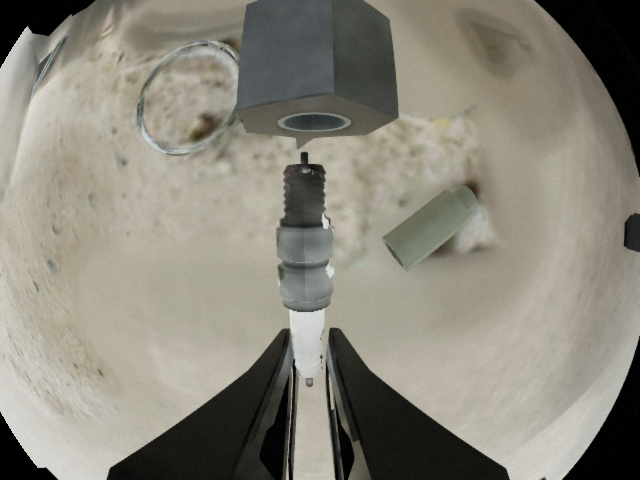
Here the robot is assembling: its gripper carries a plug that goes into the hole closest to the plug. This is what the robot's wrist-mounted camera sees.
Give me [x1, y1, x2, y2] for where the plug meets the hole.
[90, 100, 420, 430]
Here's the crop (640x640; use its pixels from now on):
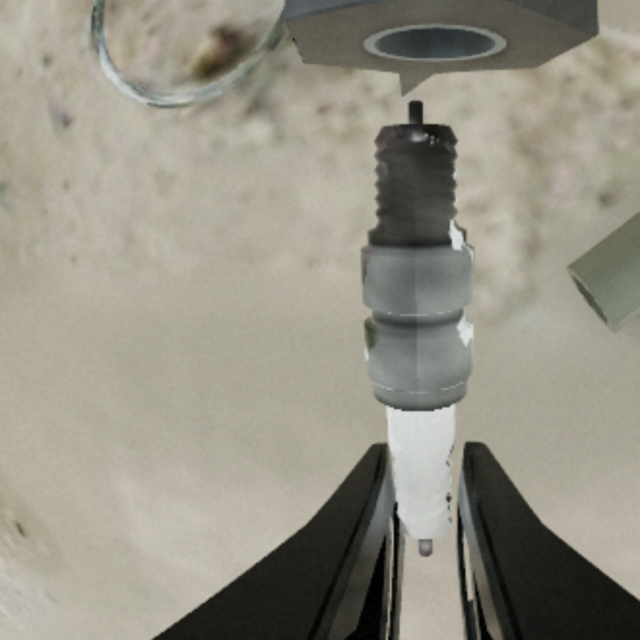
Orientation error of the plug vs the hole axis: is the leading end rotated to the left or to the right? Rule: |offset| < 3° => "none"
none
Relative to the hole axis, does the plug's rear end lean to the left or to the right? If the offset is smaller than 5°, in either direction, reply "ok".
ok
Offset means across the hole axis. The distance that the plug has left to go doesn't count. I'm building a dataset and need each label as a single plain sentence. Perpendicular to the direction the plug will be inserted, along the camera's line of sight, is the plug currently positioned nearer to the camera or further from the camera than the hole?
It is positioned nearer to the camera.
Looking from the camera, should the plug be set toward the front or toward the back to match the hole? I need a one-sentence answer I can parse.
It should be set toward the back.
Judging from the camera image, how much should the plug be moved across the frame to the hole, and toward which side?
3.3 mm toward the right
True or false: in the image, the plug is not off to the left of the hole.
False
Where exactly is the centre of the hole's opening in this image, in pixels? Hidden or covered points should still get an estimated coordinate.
[435, 45]
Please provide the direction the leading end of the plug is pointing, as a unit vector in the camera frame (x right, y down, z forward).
[0.00, -0.98, -0.20]
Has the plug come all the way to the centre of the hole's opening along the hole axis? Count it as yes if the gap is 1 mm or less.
No
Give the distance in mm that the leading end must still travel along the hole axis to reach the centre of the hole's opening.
12.1 mm
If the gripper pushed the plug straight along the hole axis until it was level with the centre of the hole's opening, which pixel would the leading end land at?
[415, 26]
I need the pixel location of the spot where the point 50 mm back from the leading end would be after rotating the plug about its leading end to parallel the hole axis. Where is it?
[420, 396]
